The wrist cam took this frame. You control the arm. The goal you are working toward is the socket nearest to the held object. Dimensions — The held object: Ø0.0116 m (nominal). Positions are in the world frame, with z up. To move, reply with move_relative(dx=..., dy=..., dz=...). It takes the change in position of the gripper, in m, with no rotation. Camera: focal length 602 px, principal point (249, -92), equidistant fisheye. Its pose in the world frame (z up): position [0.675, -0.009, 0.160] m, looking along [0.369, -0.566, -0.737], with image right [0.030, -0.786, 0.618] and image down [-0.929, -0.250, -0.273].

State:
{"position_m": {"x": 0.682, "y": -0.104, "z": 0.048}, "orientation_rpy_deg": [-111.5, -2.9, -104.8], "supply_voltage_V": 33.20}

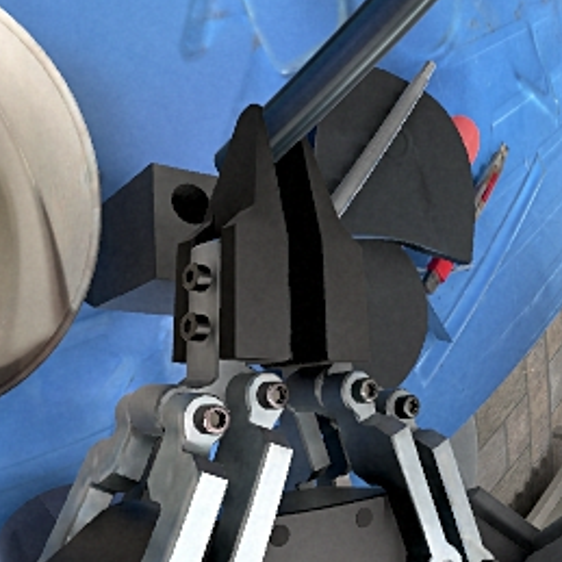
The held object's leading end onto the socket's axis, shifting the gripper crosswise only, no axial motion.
move_relative(dx=0.001, dy=-0.004, dz=0.000)

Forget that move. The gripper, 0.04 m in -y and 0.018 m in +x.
move_relative(dx=0.018, dy=-0.040, dz=0.000)
